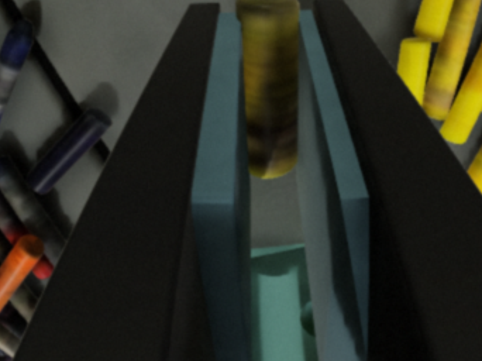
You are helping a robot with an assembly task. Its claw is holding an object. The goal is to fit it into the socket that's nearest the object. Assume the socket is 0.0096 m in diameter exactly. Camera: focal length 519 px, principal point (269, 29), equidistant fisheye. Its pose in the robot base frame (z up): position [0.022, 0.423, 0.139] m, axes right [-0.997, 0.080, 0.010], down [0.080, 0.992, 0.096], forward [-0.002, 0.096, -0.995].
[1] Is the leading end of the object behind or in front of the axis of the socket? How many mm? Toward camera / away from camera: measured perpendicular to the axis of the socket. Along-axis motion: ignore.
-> 7.3 mm behind
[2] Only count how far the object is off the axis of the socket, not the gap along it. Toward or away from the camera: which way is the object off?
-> Away from the camera
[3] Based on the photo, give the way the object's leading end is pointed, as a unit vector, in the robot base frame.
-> [0.06, 0.95, -0.29]
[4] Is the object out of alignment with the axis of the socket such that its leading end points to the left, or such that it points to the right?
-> left
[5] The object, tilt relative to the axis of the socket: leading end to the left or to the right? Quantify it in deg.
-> 2° left
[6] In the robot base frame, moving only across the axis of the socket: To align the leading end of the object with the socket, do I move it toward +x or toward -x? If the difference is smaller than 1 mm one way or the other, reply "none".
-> -x
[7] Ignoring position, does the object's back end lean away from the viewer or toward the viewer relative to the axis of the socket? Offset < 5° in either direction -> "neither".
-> neither
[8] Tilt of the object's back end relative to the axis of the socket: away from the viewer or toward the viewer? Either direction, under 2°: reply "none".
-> none
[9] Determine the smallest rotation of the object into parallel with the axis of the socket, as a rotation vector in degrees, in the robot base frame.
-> [-1, 1, 2]
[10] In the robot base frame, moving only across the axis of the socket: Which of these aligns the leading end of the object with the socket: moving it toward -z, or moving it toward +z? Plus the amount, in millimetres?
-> 7.5 mm +z
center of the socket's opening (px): (327, 317)
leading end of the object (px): (271, 168)
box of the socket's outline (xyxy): [299, 296, 354, 339]
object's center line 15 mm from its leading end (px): (269, 80)
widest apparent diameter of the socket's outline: 56 px
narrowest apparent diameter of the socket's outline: 43 px
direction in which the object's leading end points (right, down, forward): [0.01, 0.92, 0.38]
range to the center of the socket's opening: 9.6 cm
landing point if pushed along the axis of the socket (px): (278, 286)
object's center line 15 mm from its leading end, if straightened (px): (266, 81)
